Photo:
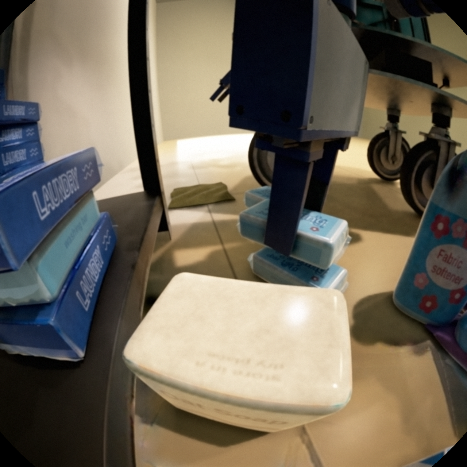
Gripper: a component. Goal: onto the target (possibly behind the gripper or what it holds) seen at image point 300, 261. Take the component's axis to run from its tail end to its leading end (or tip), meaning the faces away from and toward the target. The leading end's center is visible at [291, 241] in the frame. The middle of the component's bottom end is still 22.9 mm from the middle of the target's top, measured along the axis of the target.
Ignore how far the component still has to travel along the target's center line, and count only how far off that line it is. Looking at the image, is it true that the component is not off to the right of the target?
Yes
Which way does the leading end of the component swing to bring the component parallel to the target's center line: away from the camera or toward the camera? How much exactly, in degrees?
0°
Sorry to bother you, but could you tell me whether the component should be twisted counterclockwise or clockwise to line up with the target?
Clockwise
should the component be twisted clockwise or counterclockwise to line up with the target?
clockwise
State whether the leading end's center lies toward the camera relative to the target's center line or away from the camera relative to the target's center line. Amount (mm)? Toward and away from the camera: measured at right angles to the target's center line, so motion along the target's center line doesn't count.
0.6 mm away
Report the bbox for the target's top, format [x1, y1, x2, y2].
[252, 237, 347, 294]
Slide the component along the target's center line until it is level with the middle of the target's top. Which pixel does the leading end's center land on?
[289, 259]
